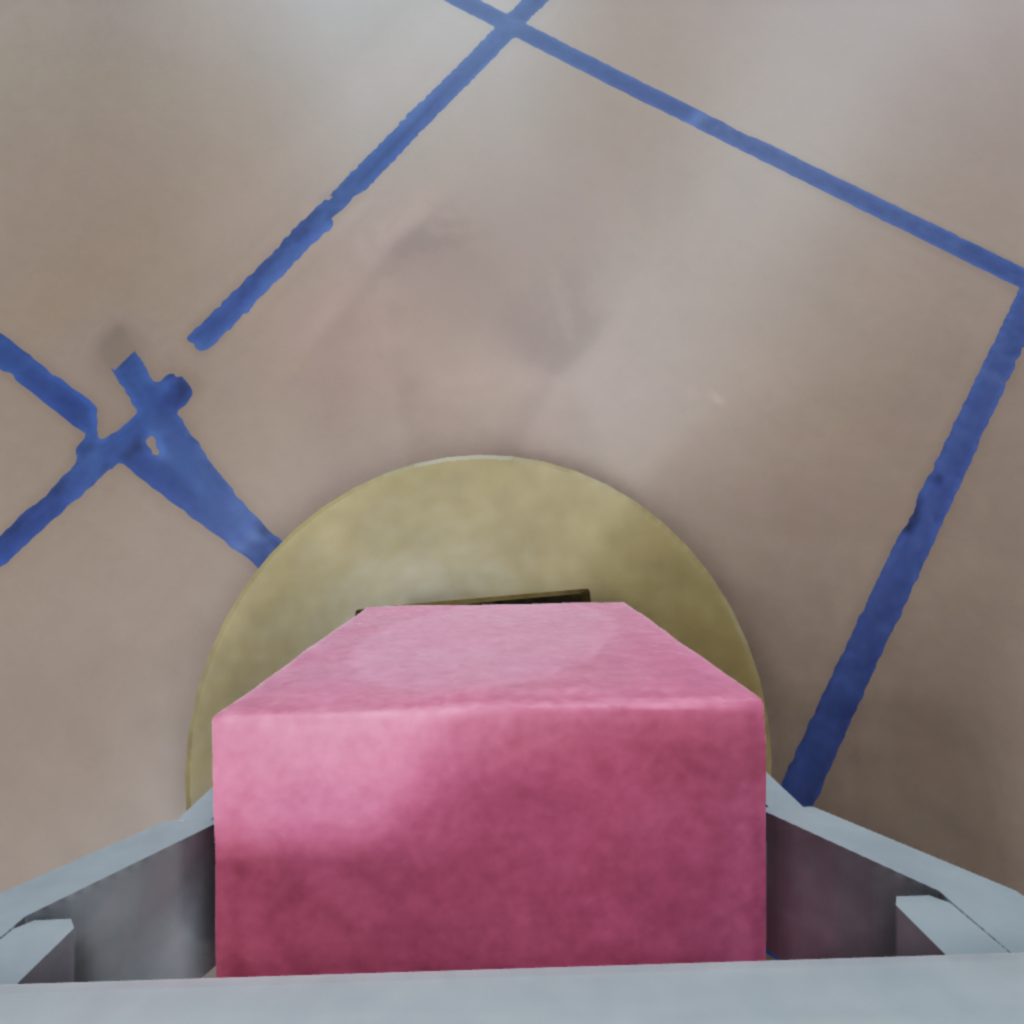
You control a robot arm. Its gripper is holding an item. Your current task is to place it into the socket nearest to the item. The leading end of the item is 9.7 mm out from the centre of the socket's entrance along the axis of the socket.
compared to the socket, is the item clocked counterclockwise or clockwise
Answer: clockwise
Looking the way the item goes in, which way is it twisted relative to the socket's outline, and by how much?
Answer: Clockwise, 4°
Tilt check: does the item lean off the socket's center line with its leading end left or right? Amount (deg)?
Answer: Left, 1 deg
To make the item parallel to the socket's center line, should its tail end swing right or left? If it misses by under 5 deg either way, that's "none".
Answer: none
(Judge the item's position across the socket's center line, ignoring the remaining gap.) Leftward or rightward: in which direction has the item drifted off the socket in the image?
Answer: Rightward
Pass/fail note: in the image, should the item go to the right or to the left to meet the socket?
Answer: To the left
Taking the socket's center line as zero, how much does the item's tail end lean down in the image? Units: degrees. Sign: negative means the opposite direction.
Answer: +15
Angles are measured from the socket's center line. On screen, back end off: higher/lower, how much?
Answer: Lower, 15°
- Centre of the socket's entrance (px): (480, 725)
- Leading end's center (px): (496, 734)
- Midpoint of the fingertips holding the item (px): (496, 797)
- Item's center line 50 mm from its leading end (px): (493, 923)
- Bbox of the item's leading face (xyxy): [364, 600, 627, 868]
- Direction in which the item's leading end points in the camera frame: [-0.02, 0.01, 1.00]
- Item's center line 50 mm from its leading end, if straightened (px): (487, 810)
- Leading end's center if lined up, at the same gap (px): (478, 733)
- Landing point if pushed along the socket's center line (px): (497, 726)
